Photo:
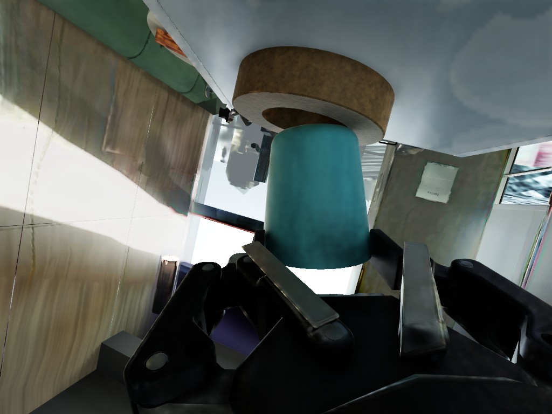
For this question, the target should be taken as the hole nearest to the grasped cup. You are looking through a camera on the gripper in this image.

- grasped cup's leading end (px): [313, 130]
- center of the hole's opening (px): [305, 125]
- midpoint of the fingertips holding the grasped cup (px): [315, 236]
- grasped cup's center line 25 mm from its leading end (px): [313, 167]
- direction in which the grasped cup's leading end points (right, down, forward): [-0.03, -1.00, -0.09]
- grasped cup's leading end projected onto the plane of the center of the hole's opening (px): [315, 121]
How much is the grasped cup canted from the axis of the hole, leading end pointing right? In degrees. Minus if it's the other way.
-15
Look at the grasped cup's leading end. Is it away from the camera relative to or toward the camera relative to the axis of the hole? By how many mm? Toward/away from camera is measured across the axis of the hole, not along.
Hard to tell from this view: somewhere between 23.0 mm toward and 10.0 mm toward. A closer look or another angle would help.
